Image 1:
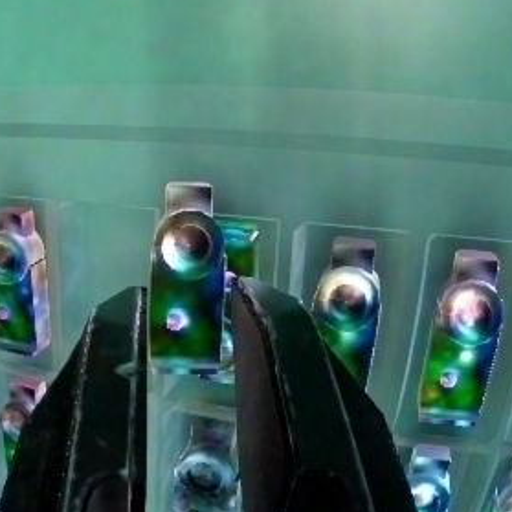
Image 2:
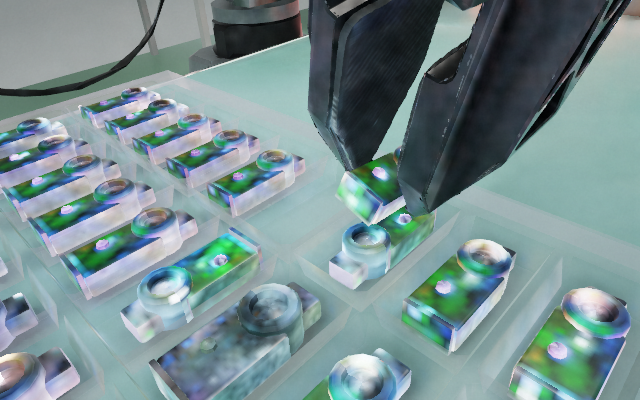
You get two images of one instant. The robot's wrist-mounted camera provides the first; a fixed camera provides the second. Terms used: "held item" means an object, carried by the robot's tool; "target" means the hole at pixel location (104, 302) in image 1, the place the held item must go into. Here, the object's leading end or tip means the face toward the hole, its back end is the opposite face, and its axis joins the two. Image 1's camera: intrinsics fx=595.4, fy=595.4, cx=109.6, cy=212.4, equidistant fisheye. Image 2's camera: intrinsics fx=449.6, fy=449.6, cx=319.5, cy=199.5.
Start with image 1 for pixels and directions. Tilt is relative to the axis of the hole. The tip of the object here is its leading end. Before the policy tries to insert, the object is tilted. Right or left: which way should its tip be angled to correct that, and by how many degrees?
Right, 20 degrees
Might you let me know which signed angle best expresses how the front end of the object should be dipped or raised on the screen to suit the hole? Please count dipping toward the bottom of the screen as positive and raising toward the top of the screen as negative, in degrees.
-8°
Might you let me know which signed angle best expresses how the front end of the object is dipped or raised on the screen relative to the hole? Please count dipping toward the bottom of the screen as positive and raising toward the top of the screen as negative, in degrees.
+8°
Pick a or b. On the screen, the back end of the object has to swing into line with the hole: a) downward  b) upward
a
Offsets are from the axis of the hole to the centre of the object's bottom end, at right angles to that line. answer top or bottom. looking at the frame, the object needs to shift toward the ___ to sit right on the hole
bottom
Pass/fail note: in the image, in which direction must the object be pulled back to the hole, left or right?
Left
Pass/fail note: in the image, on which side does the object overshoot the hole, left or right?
Right
